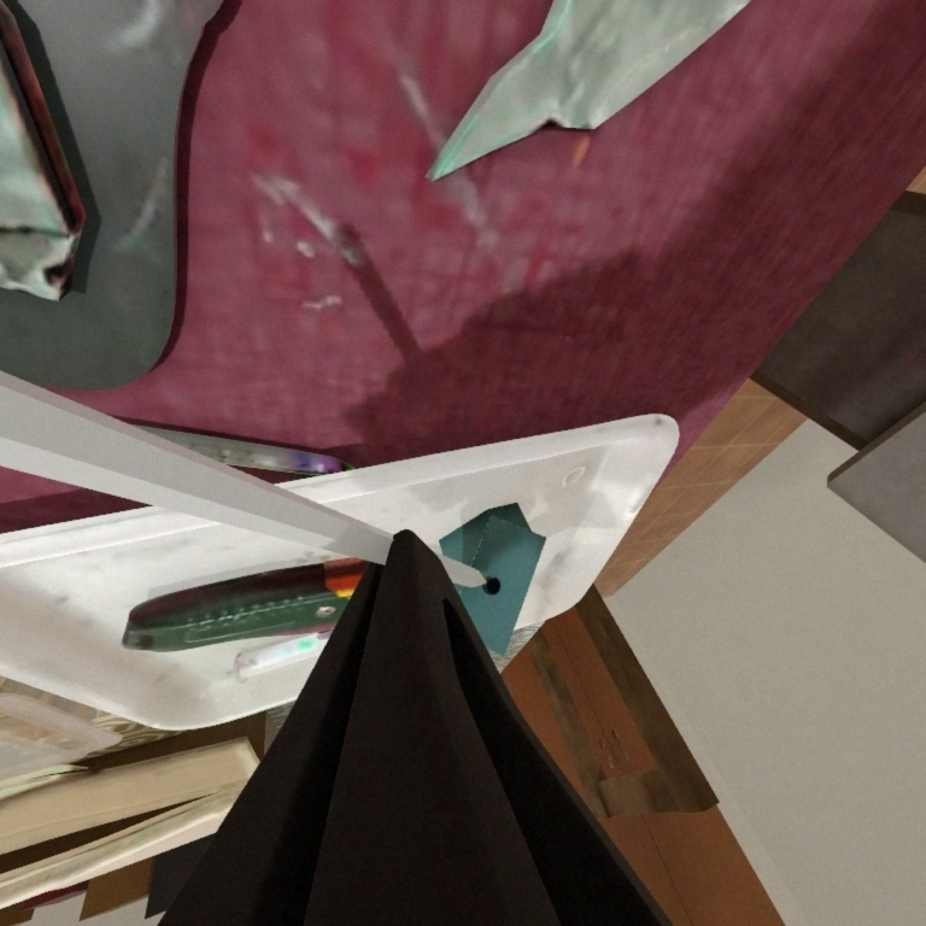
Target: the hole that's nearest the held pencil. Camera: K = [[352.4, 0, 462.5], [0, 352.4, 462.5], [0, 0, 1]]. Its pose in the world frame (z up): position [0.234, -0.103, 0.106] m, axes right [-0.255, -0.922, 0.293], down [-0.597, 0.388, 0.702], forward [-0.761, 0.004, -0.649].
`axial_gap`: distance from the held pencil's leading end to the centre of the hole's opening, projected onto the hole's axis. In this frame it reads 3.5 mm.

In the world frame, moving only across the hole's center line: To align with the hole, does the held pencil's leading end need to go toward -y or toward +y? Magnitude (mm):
-y, 2 mm

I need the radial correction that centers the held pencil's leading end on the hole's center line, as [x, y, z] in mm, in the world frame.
[-0.6, -1.5, 1.7]

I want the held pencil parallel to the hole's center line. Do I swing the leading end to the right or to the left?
Left

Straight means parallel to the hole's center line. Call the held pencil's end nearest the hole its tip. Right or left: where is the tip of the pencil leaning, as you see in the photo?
right

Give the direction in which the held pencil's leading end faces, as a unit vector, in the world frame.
[-0.97, -0.15, -0.19]

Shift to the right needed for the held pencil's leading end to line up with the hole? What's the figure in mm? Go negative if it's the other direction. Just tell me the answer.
2

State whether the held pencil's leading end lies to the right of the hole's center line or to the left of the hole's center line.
Left

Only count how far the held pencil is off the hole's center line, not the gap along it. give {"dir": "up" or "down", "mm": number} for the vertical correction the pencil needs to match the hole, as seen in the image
{"dir": "down", "mm": 1}

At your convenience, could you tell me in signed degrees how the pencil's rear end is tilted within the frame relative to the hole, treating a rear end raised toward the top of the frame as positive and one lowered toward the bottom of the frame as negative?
+4°

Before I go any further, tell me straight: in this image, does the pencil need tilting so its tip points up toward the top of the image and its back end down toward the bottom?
Yes
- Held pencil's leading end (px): [484, 581]
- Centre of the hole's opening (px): [491, 585]
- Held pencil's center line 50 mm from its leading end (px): [428, 562]
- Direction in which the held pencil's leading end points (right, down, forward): [0.33, 0.38, 0.86]
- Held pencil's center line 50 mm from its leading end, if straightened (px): [465, 575]
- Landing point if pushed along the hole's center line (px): [485, 582]
